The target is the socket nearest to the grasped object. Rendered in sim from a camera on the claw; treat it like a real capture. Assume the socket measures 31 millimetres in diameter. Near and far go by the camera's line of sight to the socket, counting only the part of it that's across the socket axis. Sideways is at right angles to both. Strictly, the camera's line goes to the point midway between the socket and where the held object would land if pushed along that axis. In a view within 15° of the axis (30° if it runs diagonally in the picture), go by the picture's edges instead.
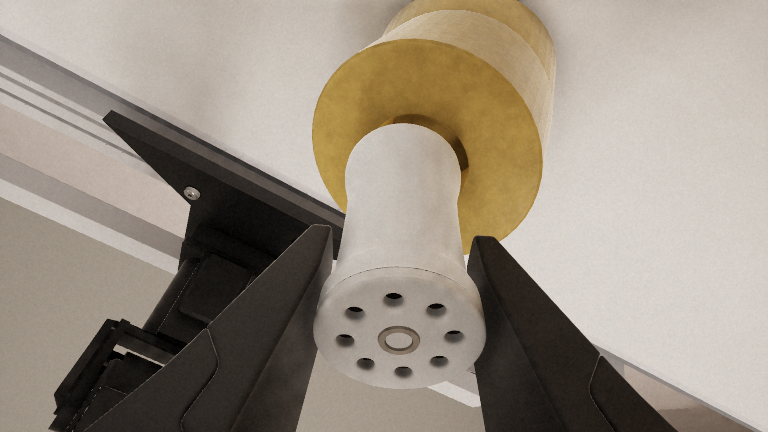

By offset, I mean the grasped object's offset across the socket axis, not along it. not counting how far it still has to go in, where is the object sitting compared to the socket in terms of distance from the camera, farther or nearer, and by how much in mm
nearer, 3.3 mm
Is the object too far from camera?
No
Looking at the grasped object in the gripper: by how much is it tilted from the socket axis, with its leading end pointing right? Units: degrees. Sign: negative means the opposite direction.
-16.5
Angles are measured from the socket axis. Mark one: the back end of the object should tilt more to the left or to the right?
left
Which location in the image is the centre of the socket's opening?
(416, 163)
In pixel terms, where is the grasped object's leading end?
(402, 173)
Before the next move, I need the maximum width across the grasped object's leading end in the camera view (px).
112
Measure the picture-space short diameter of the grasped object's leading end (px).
97
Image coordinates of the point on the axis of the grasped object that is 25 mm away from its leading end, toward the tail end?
(401, 229)
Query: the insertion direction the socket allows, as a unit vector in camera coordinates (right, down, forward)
[0.36, -0.54, 0.76]
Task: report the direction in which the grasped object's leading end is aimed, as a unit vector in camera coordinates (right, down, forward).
[0.05, -0.59, 0.81]
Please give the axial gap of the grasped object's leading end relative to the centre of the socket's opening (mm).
13.1
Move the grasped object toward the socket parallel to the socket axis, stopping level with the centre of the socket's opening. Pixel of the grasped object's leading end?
(417, 152)
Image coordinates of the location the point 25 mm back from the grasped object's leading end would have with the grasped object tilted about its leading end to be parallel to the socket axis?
(367, 224)
